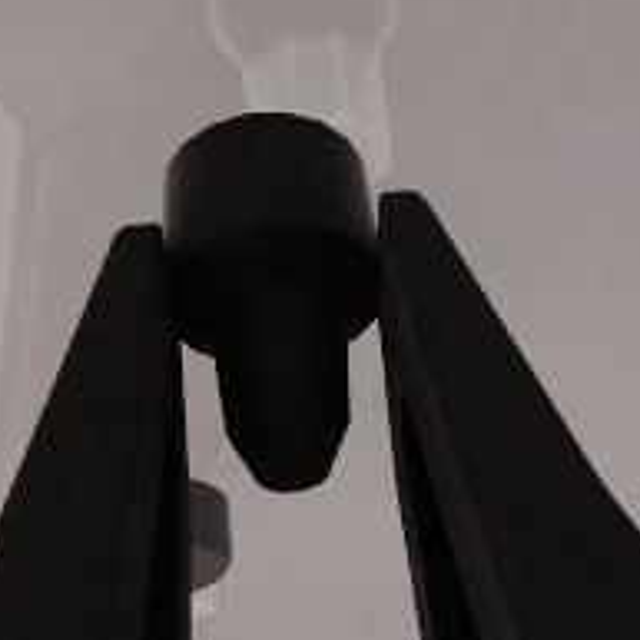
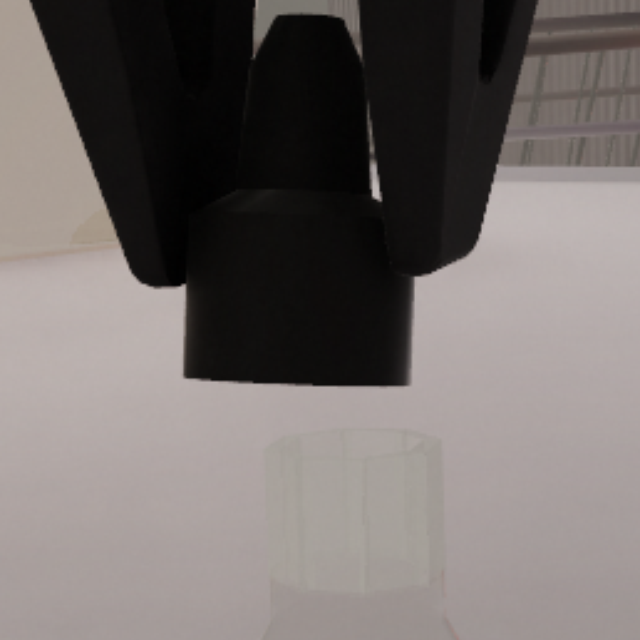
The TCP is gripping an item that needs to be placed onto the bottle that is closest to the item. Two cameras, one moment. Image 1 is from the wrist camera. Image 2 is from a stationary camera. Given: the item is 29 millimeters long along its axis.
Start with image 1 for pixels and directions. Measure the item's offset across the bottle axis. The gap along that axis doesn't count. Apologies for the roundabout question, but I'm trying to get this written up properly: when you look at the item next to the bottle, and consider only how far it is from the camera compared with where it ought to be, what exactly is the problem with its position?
It's too close to the camera
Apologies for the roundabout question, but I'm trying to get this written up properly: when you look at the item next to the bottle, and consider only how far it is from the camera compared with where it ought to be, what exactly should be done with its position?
Move it farther from the camera
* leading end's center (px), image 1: (265, 187)
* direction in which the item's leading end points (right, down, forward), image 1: [-0.14, -0.70, 0.70]
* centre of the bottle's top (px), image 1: (320, 161)
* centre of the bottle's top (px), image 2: (352, 442)
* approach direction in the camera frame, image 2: [0.03, 0.99, 0.16]
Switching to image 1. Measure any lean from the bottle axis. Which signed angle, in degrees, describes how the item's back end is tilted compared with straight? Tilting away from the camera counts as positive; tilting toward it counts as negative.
-8.6°
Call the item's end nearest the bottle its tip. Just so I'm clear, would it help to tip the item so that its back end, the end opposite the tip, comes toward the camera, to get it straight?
No
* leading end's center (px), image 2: (296, 382)
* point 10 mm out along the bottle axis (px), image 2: (349, 317)
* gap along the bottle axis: 4.3 mm
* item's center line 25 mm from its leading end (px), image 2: (303, 70)
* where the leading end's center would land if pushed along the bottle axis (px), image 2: (297, 435)
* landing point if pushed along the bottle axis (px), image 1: (263, 150)
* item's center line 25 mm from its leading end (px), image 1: (284, 424)
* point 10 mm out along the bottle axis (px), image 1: (330, 249)
